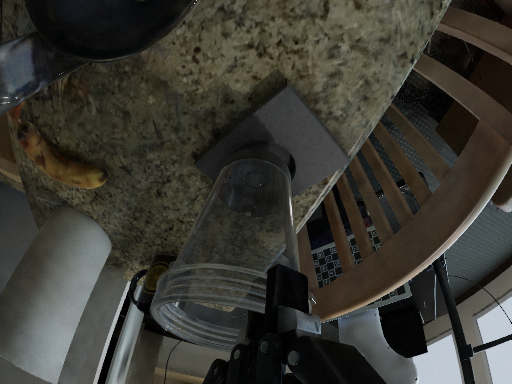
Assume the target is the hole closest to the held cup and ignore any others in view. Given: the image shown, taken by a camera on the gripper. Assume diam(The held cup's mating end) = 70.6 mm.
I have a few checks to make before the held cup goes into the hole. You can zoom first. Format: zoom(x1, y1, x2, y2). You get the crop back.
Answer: zoom(130, 60, 430, 360)
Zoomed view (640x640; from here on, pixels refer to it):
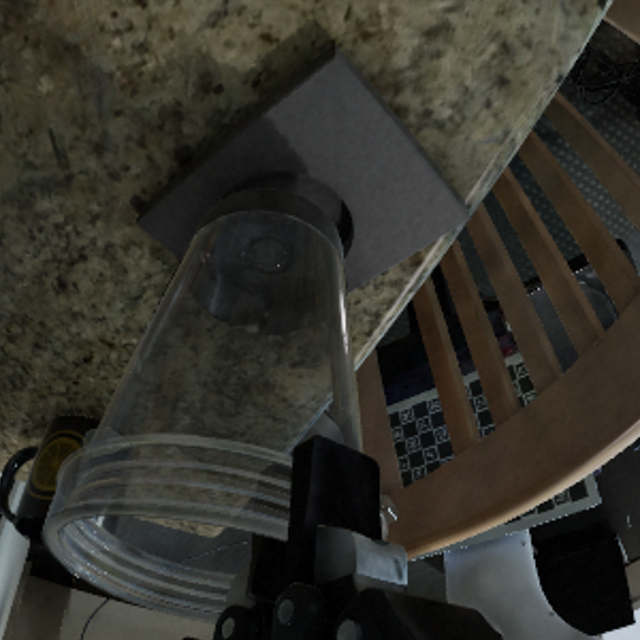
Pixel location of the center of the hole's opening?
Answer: (282, 233)
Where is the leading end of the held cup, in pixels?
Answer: (269, 247)
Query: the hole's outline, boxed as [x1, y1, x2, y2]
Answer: [212, 171, 353, 286]
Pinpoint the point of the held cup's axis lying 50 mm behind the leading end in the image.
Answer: (255, 322)
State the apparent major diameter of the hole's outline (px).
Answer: 141 px
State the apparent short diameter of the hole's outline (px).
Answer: 115 px
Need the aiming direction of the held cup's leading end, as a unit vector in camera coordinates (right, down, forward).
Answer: [0.11, -0.65, 0.75]
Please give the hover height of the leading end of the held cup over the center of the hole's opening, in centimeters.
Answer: 2.10 cm
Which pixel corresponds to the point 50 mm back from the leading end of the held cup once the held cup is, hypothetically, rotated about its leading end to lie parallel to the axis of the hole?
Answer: (259, 322)
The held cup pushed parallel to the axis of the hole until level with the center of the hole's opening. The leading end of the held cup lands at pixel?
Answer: (272, 222)
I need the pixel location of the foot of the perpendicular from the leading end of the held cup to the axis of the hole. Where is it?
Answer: (280, 258)
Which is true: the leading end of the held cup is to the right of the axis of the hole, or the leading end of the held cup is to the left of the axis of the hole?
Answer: Left
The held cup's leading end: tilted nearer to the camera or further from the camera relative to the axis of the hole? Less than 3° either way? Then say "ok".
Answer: ok
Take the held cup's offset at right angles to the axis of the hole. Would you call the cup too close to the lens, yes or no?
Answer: Yes
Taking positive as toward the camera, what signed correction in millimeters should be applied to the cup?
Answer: -5.8 mm
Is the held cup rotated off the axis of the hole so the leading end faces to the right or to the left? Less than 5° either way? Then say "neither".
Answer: neither
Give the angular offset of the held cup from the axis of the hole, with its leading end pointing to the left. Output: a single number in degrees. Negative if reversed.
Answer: -2.0
